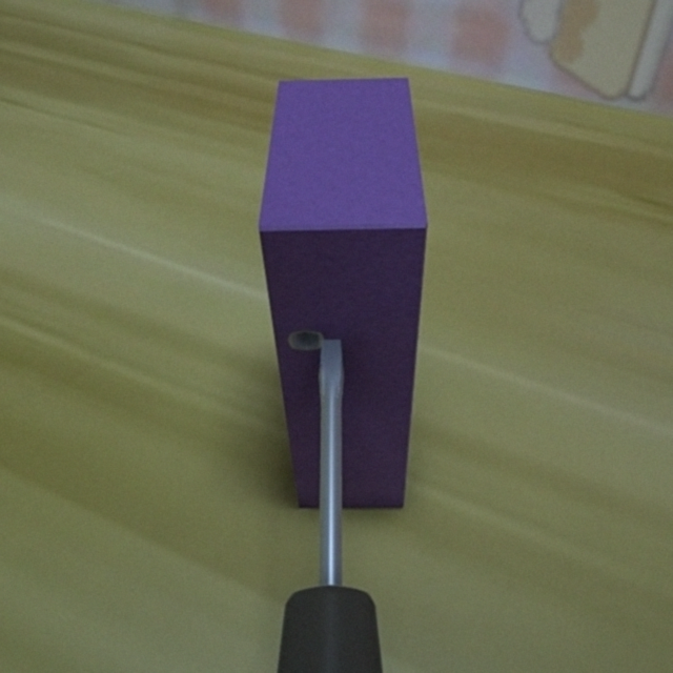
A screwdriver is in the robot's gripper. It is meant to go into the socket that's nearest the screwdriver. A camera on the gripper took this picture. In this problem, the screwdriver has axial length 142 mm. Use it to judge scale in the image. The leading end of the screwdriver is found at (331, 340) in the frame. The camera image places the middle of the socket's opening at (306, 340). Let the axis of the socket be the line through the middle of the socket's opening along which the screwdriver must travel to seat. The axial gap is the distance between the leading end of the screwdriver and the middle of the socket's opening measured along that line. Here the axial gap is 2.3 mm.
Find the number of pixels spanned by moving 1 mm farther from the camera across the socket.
3.6

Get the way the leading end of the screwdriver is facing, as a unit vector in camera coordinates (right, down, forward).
[0.00, -0.80, 0.60]

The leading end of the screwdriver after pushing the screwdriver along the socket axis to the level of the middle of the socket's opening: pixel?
(331, 331)

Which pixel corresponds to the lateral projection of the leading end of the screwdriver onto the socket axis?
(305, 349)

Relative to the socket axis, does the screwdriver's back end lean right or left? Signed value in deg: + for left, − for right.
-1

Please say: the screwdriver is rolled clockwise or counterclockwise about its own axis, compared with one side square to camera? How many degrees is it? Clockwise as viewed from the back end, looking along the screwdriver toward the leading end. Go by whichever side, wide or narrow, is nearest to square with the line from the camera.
3° counterclockwise

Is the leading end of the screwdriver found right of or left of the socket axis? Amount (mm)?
4.7 mm right

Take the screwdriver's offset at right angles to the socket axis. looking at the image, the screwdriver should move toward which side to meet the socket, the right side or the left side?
the left side

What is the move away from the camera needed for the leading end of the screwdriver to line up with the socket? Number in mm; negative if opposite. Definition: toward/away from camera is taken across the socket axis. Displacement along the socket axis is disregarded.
2.8

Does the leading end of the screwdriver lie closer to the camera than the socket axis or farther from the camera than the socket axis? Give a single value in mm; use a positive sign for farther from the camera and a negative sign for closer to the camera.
-2.8

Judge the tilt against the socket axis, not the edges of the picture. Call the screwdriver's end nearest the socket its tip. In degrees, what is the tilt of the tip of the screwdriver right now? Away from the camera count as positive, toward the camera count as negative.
-6°

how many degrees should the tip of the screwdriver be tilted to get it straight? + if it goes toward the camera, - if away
-6°
